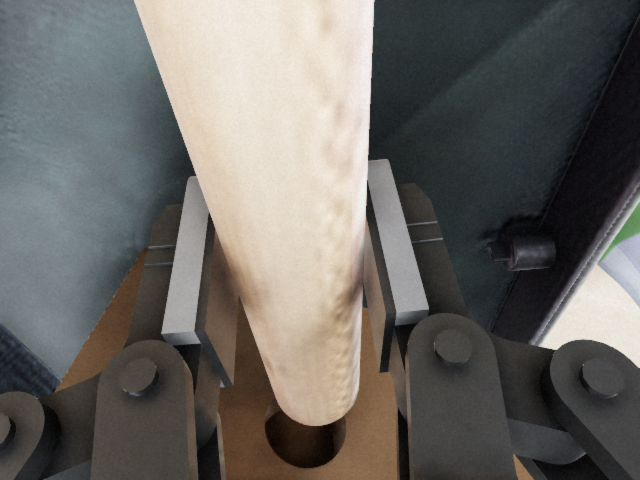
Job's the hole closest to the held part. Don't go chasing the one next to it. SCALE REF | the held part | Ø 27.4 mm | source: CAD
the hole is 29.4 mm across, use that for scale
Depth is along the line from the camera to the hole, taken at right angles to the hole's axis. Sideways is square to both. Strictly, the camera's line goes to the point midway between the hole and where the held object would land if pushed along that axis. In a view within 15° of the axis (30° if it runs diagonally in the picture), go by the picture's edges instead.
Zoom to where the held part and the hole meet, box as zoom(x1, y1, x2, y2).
zoom(130, 110, 500, 480)
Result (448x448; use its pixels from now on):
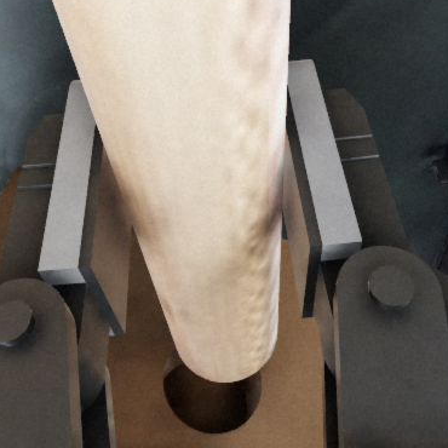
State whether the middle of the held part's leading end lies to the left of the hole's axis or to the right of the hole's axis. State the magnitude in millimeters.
left, 2.2 mm
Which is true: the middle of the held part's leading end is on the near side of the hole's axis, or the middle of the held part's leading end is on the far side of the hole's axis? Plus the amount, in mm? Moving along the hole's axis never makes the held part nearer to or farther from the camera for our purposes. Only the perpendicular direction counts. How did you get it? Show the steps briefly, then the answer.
Leading end at (225, 331), hole at (213, 380)
Gap along the axis ≈ 24.4 mm
Pushed straight in, it lands at (211, 365)
Its miss has a component of 12.0 px to the far side
Scale that way ≈ 3.3 px/mm
Offset = 12.0 / 3.3 = 3.6 mm
Answer: far side, 3.6 mm
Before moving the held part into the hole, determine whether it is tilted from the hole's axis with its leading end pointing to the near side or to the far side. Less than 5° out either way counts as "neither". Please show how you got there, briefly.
Leading end at (225, 331)
50 mm back along its center line: (211, 236)
If it were straight, that would be at (270, 225)
The difference has a component of 29.4 px to the near side
At about 4.06 px/mm, that's 29.4 / 4.06 = 7.2 mm
Its back end leans asin(7.2 / 50) = 8° that way, so its leading end points to the far side
Answer: far side
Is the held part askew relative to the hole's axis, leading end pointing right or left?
right
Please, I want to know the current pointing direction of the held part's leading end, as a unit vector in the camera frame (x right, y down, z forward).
[0.05, 0.62, 0.78]
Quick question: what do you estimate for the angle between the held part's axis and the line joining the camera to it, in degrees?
21°
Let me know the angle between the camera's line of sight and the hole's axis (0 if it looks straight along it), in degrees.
22°
